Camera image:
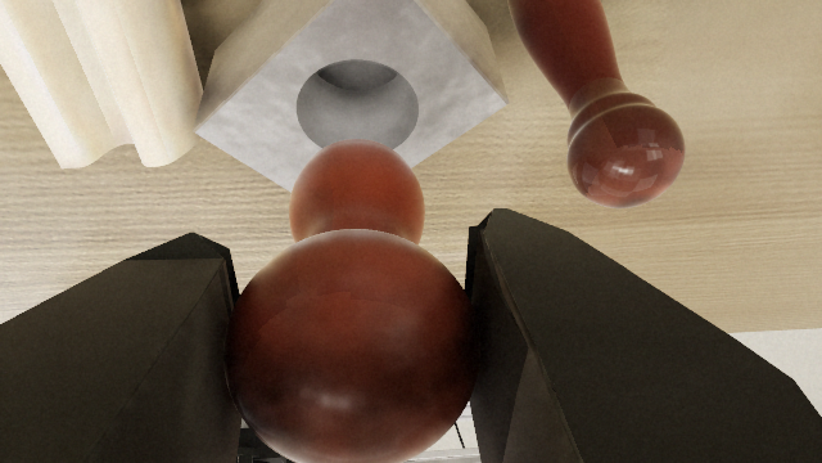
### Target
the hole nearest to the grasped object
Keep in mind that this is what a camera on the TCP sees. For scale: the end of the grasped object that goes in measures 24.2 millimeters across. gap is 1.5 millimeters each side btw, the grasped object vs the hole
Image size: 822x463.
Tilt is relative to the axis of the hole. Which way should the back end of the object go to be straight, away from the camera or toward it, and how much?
Away from the camera, 26 degrees.
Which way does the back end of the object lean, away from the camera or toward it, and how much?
Toward the camera, 26 degrees.
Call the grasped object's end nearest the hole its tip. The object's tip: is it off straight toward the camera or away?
Away, by 26°.
